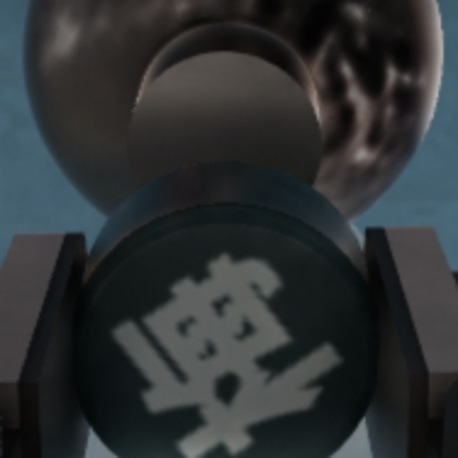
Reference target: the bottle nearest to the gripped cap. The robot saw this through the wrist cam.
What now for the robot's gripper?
Move the gripped cap 1.3 mm to the left and 6.2 mm nearer to the camera. Then slide it straight on.
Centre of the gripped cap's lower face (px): [226, 297]
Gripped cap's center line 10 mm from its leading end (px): [226, 337]
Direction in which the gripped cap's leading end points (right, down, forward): [-0.05, -0.23, 0.97]
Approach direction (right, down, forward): [-0.04, -0.23, 0.97]
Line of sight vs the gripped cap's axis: 22°
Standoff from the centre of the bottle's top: 33.2 mm
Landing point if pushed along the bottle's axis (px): [232, 195]
